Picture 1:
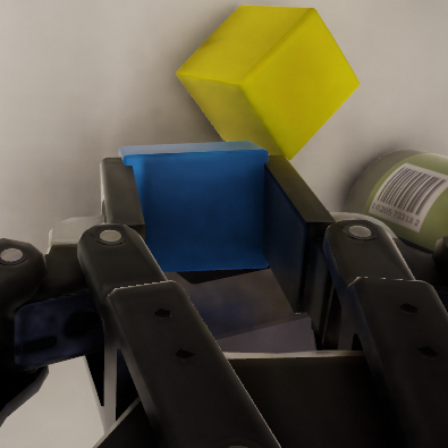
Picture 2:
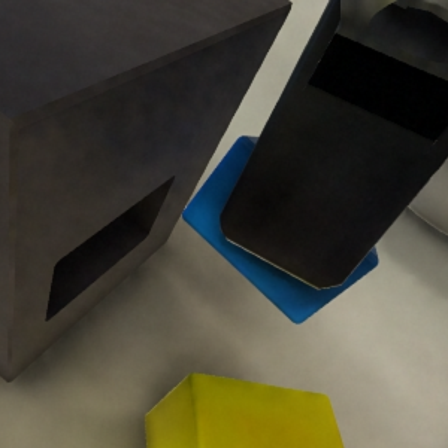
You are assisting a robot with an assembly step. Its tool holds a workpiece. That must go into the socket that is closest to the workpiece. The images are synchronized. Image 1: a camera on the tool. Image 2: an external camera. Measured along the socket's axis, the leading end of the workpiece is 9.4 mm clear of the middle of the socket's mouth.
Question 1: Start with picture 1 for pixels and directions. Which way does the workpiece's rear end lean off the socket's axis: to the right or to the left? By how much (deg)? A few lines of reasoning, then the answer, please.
Leading end at (192, 261)
20 mm back along its center line: (190, 184)
If it were straight, that would be at (191, 186)
The difference has a component of 0.7 px to the left
At about 4.04 px/mm, that's 0.7 / 4.04 = 0.2 mm
Its rear end leans asin(0.2 / 20) = 1° that way, so its leading end points to the right
=> Left, 1°

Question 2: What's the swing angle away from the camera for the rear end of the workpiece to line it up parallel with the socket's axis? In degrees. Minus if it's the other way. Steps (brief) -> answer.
If it were straight, the workpiece would be seen about 67° from end-on
It's seen about 72° from end-on
Its rear end leans 72 - 67 = 5° further from the camera, so its leading end points nearer to the camera
=> -5

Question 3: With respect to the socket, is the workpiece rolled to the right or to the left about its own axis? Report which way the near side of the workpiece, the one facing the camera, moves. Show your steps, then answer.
Across its leading end, its midline runs from (124, 264) to (260, 258)
Matched to the socket, that would run from (129, 272) to (250, 251)
So it's rolled about 19° to the left
=> Left

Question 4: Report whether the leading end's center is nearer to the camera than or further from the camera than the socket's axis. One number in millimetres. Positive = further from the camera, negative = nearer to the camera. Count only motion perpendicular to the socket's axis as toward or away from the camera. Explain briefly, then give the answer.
Picture 1: leading end at (192, 261), socket at (233, 259)
Picture 2: leading end at (231, 171), socket at (112, 247)
Let g be the gap along the axis, d the offset away from picture 1's camera, and s the offset to the right in picture 1
s ≈ -11.0 mm
In picture 1 it looks -1.0 mm out along the axis: 0.92 g + 0.38 d + 0.01 s = -1.0
In picture 2 it looks -26.9 mm across the axis (down is positive): 0.96 d + 0.29 s = -26.9
Solving: g = 9.2 mm, d = -24.7 mm
=> -24.7
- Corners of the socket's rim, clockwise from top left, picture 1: (159, 259), (269, 237), (310, 259), (192, 285)
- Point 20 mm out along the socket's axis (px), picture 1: (233, 193)
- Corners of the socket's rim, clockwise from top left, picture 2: (54, 263), (177, 172), (147, 237), (44, 324)
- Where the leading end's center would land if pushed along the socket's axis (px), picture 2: (196, 143)
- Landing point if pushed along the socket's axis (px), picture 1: (193, 296)
